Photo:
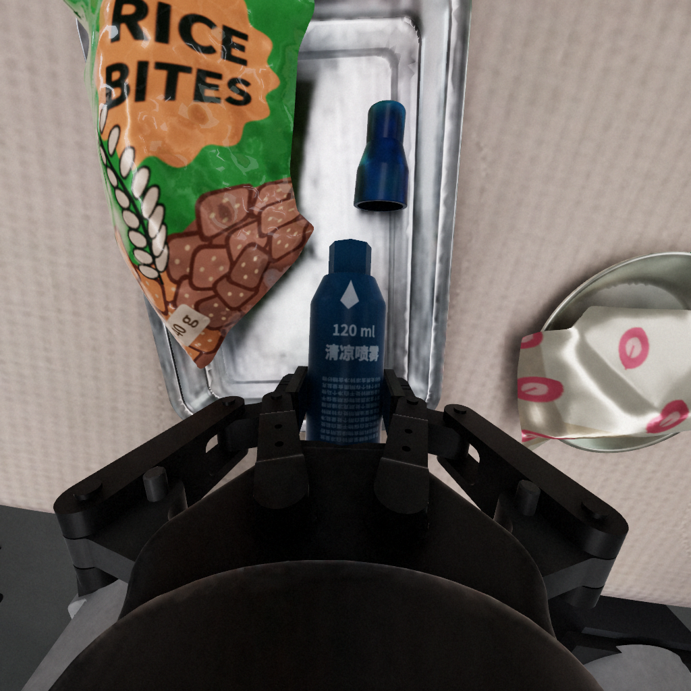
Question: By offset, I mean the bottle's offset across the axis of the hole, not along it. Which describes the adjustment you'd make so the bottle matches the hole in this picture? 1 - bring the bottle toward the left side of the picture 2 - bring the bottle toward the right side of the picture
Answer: 2
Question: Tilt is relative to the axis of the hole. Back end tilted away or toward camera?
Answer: toward
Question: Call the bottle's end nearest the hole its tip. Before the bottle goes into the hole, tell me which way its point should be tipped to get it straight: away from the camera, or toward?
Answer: Toward
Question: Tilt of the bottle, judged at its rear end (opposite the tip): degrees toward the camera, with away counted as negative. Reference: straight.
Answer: 16°
